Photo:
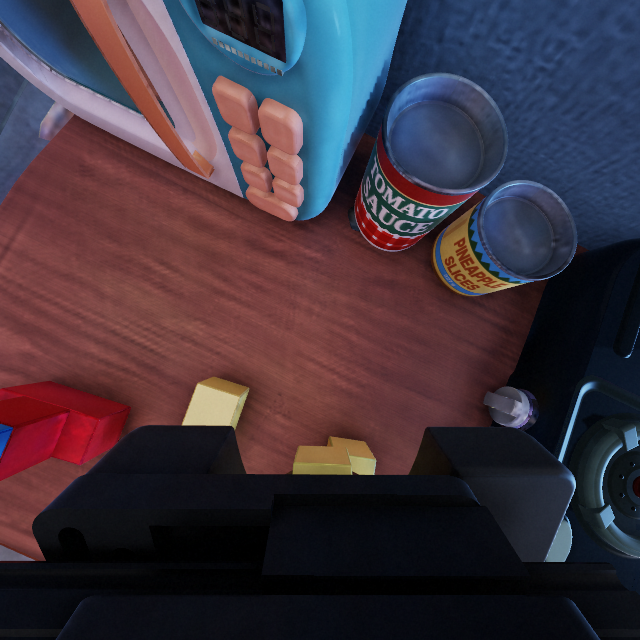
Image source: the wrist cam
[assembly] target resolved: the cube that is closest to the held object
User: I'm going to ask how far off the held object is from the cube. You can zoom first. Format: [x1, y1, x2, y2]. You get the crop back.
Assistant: [250, 360, 450, 560]
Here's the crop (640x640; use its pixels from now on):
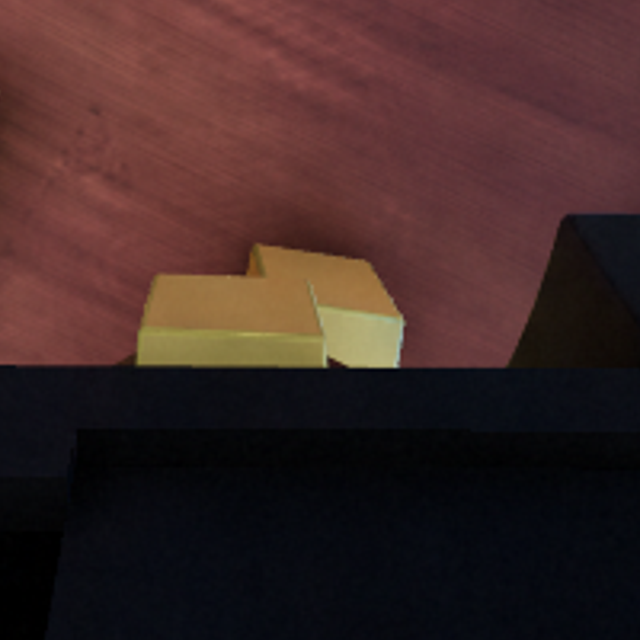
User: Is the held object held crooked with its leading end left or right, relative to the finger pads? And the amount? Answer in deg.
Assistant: Unclear from this view: probably between 29° left and 10° right. A closer look or another angle would help.
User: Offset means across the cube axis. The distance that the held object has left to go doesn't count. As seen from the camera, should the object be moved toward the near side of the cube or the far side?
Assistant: far
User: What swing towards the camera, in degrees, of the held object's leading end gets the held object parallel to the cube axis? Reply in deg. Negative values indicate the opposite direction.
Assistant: 7
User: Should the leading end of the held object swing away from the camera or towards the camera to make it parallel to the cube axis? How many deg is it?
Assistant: 7° towards
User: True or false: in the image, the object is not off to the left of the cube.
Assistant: False
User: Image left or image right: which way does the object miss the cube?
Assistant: Image left
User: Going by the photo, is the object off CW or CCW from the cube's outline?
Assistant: It's off 8° CCW.
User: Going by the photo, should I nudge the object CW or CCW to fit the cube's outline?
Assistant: Nudge it 8° CW.
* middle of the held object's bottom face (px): (228, 356)
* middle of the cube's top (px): (325, 383)
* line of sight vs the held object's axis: 20°
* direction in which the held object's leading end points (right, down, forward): [0.00, 0.19, 0.98]
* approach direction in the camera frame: [-0.08, 0.08, 0.99]
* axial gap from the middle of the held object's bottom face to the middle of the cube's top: 8.3 mm
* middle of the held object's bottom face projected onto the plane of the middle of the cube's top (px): (225, 334)
